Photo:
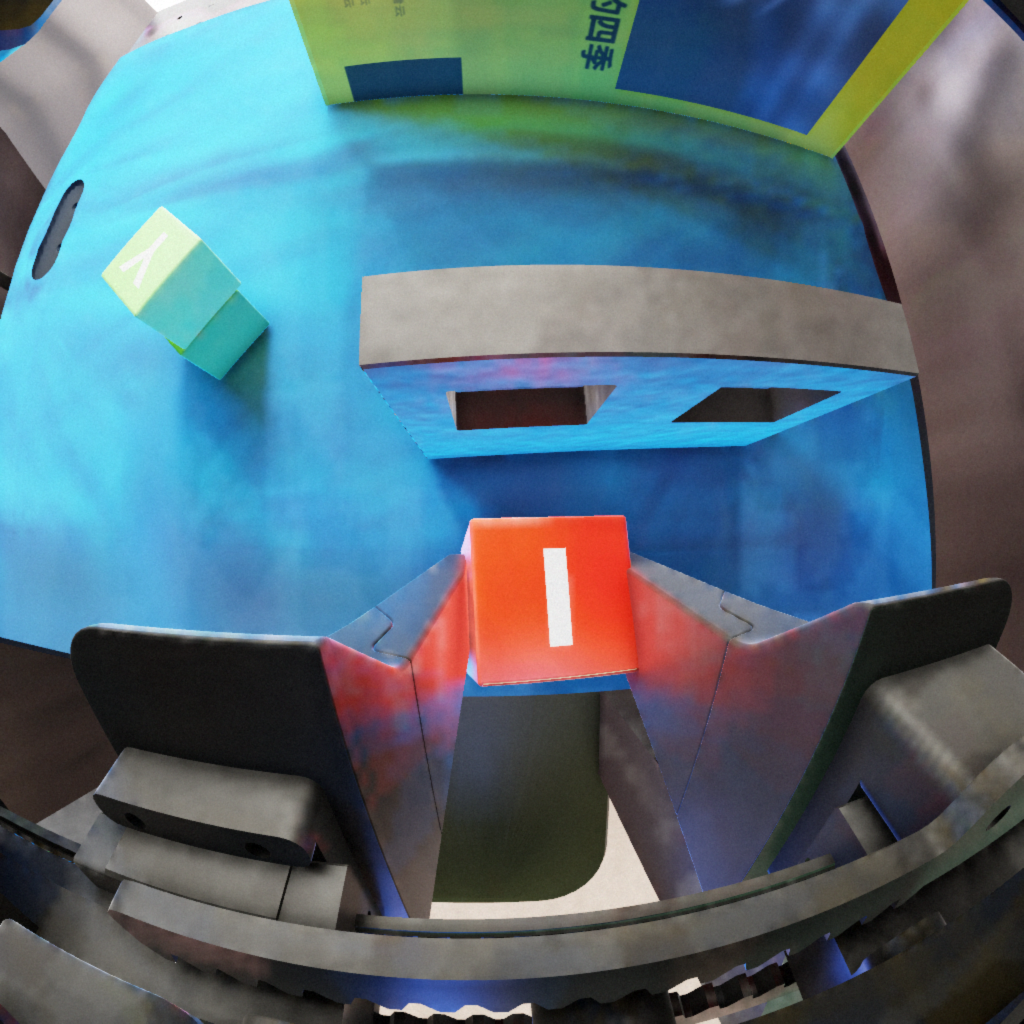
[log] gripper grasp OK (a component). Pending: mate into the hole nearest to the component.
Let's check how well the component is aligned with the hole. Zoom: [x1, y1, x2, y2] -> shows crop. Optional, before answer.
[260, 310, 760, 810]
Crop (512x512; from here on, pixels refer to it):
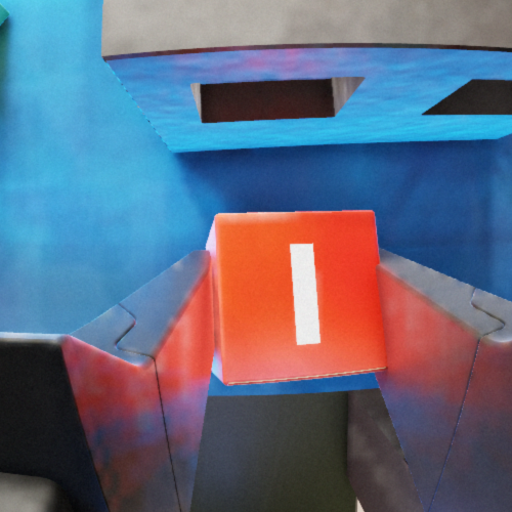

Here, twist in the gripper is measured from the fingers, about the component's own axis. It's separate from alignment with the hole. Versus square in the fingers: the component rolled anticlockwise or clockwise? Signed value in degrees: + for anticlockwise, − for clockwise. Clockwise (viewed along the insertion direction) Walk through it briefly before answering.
Across its leading end, its midline runs from (209, 230) to (349, 226)
Square in the fingers, that would run from (209, 231) to (352, 224)
So it's rolled about 7° clockwise
Final answer: -7

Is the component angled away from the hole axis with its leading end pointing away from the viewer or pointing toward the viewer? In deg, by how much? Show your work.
If it were straight, the component would be seen about 89° from end-on
It's seen about 78° from end-on
Its rear end leans 89 - 78 = 11° toward the viewer, so its leading end points away from the viewer
Final answer: 11° away

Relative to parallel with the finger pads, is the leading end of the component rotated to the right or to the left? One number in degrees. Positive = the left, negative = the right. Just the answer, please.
1

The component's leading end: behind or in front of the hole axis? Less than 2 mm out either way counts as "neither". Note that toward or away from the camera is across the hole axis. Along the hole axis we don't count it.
in front

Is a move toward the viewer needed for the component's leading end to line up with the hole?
no

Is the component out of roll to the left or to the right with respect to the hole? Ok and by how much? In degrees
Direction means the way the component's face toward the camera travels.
7° right

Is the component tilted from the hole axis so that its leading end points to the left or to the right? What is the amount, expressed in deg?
0°

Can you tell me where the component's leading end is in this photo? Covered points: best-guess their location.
(281, 228)

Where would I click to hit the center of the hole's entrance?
(273, 102)

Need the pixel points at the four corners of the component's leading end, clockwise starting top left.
(214, 212), (375, 208), (329, 239), (205, 243)

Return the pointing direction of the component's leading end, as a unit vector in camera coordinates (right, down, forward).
[-0.06, -0.97, 0.25]

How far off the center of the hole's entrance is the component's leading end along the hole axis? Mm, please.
28.2 mm

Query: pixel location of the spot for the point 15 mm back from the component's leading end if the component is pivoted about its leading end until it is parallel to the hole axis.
(286, 300)

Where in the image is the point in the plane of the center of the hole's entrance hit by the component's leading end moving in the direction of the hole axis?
(272, 95)
